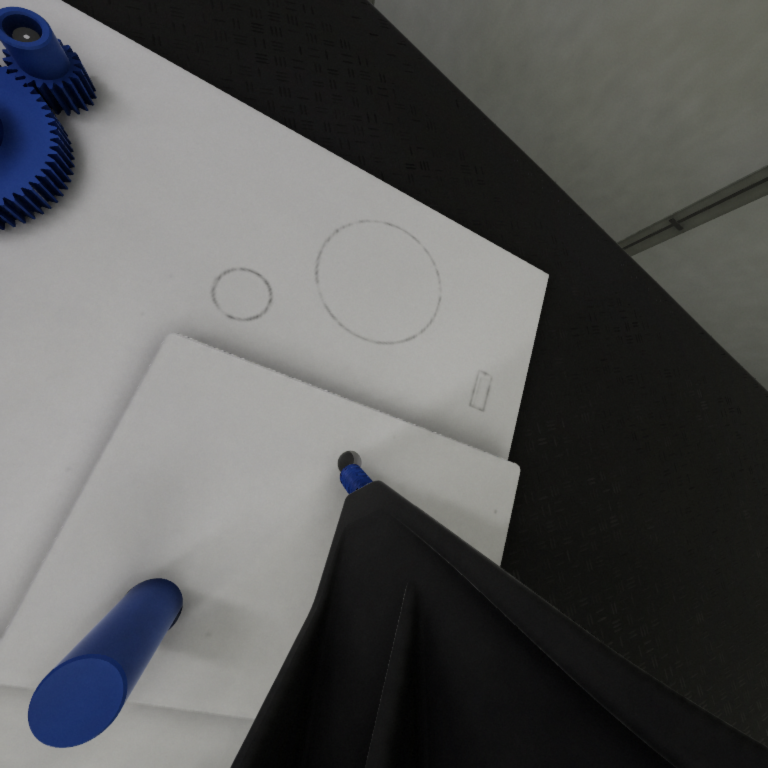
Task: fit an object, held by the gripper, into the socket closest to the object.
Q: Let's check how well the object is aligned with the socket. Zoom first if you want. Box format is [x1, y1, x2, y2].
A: [290, 420, 390, 520]
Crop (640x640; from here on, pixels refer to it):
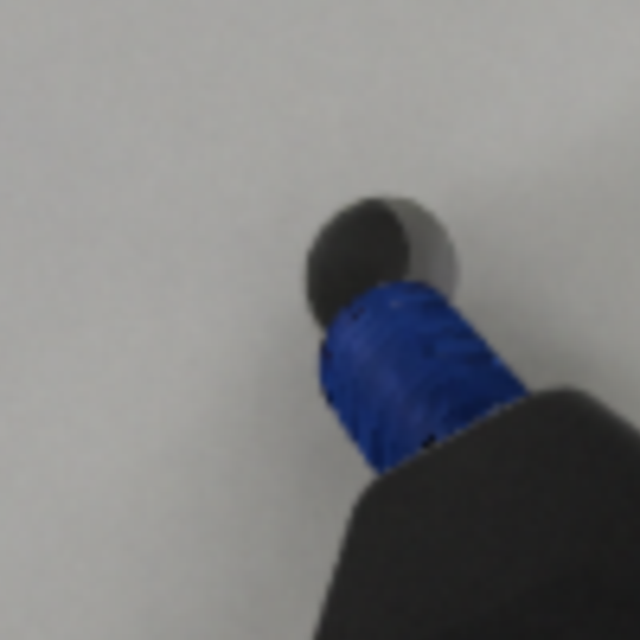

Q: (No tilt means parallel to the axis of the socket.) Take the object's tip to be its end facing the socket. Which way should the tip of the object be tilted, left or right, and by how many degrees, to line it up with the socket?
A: Right, 7 degrees

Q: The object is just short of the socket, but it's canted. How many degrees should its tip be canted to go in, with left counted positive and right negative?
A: -7°

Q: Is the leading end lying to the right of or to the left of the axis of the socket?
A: left

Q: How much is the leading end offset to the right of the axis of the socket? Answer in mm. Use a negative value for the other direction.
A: -2

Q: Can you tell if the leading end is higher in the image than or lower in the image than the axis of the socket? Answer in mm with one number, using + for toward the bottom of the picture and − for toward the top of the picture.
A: 3

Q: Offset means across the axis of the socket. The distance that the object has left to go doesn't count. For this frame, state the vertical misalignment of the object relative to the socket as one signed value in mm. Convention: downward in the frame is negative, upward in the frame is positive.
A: -3 mm

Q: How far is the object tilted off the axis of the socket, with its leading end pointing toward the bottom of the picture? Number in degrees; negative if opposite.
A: -17

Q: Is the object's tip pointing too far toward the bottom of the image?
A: No
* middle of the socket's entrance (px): x=383, y=275
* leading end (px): x=389, y=351
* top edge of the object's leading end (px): x=397, y=276
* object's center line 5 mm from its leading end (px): x=418, y=390
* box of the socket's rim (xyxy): [307, 197, 457, 354]
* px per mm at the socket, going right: 16.7

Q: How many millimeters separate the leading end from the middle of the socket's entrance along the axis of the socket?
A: Can't tell exactly when looking along the axis: probably 5 to 19 mm. A look from the side would settle it.
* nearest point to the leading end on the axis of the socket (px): x=425, y=292
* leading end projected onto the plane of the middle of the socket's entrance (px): x=349, y=328
